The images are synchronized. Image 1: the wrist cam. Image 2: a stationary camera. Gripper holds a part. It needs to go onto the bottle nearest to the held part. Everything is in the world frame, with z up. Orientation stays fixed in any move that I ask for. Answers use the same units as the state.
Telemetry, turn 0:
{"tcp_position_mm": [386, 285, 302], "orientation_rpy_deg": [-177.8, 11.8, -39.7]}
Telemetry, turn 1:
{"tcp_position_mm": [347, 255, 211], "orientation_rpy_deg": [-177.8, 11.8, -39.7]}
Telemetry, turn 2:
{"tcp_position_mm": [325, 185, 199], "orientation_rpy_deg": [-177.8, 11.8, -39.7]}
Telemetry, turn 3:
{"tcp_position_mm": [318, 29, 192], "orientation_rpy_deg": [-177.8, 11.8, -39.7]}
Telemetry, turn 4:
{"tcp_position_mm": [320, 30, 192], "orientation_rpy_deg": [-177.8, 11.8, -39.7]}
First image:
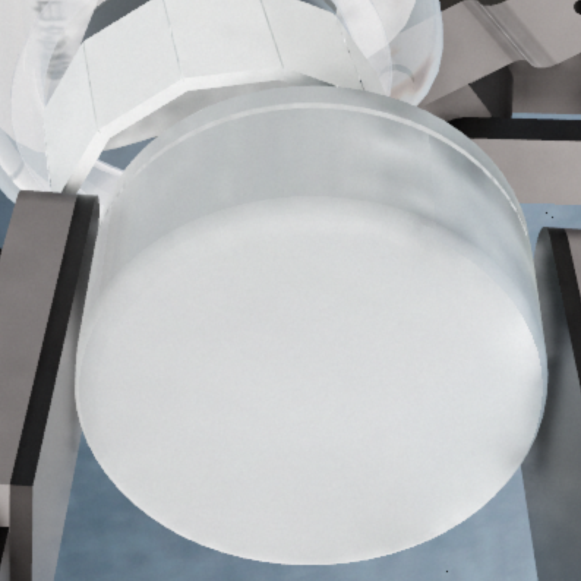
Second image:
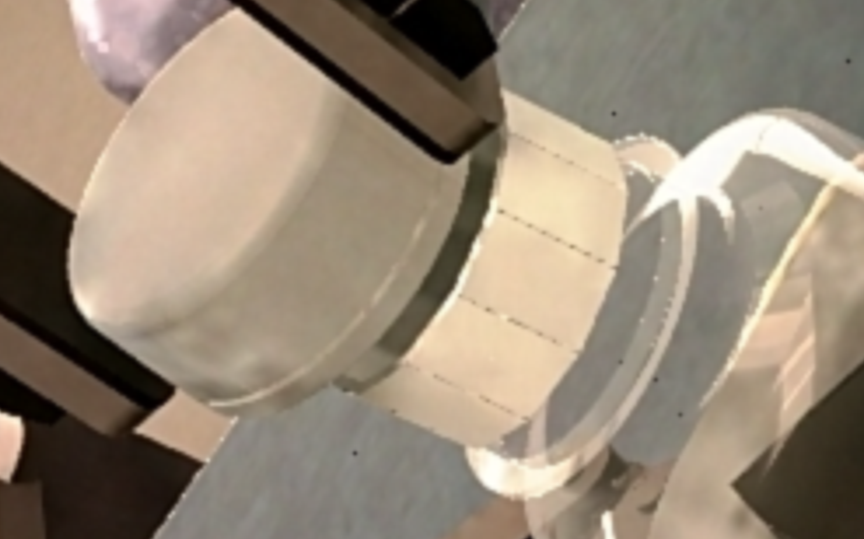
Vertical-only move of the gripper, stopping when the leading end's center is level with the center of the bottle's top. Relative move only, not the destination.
[0, 0, -6]
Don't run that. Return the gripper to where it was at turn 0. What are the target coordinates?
[386, 285, 302]
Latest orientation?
[-177.8, 11.8, -39.7]
